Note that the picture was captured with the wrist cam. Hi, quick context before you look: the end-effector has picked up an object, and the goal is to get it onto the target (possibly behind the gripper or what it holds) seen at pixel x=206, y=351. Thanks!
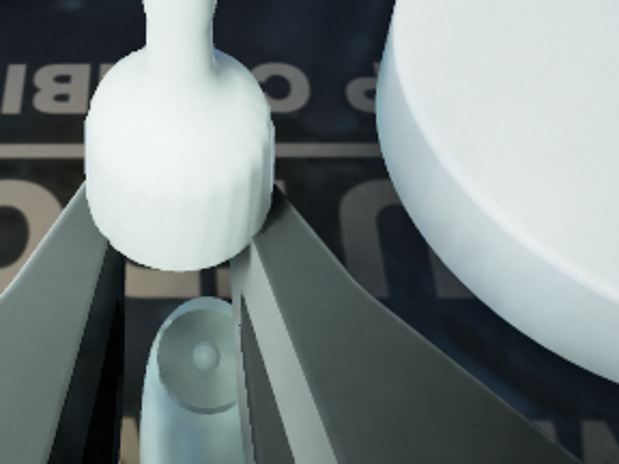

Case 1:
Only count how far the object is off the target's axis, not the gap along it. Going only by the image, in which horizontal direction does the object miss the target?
Leftward

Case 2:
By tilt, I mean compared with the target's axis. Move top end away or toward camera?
toward

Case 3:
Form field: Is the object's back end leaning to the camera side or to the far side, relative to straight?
The back end leans 2° to the far side.

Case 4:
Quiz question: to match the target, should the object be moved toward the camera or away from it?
Away from it

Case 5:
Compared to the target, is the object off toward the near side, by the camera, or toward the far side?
Toward the near side, 5 mm.

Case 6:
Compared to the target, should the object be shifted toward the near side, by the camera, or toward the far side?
Toward the far side, 5 mm.
